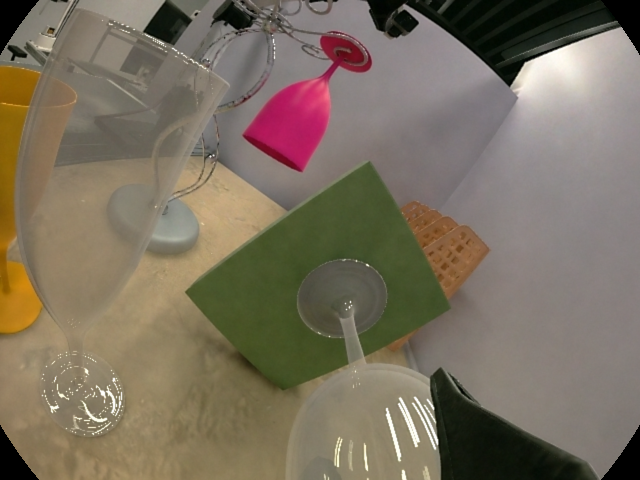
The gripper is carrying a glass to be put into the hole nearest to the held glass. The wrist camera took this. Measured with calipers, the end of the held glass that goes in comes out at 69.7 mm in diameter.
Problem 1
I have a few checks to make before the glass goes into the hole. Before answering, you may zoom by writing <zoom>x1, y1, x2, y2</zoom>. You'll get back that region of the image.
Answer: <zoom>190, 150, 510, 470</zoom>
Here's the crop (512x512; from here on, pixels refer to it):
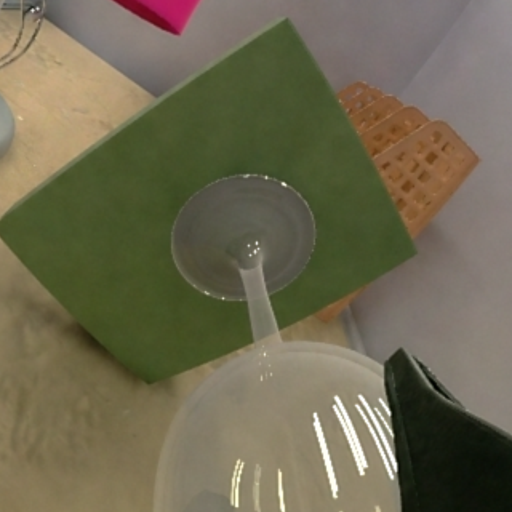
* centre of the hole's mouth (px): [245, 241]
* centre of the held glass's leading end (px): [244, 241]
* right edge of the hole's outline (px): [316, 233]
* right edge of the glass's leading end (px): [314, 231]
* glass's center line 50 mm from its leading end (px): [259, 307]
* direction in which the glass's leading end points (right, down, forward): [-0.04, -0.29, 0.96]
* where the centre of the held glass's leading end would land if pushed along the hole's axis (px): [243, 234]
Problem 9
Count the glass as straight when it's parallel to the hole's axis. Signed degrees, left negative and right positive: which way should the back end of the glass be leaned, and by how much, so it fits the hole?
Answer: -4.5°
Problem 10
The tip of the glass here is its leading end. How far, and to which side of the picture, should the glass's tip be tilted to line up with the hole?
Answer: 4.5° to the right
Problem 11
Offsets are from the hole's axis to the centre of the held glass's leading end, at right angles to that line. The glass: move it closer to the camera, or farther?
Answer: Farther
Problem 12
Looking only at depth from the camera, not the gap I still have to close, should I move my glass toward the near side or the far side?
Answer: Toward the far side.
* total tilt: 4.6°
